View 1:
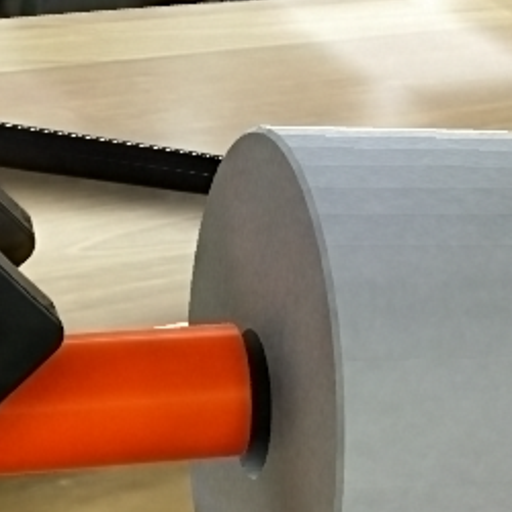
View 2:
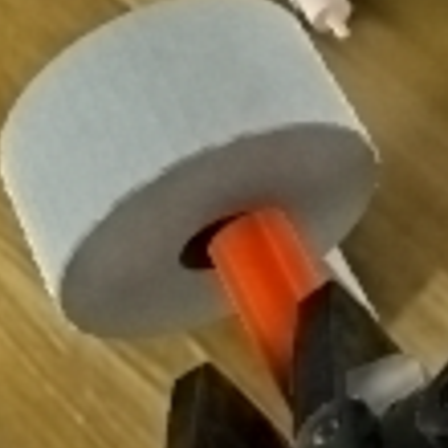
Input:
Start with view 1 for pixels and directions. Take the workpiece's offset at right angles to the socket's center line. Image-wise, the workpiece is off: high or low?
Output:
High

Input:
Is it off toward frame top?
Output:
Yes

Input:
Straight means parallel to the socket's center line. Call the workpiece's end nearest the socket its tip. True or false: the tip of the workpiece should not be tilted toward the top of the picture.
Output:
True

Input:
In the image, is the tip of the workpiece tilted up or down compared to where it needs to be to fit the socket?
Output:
up

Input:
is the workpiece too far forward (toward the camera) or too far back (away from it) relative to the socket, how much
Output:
too far forward, 7.8 mm

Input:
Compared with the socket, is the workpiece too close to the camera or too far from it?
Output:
Too close

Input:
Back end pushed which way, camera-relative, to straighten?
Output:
Toward the camera.

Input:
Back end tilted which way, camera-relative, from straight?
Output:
Away from the camera.
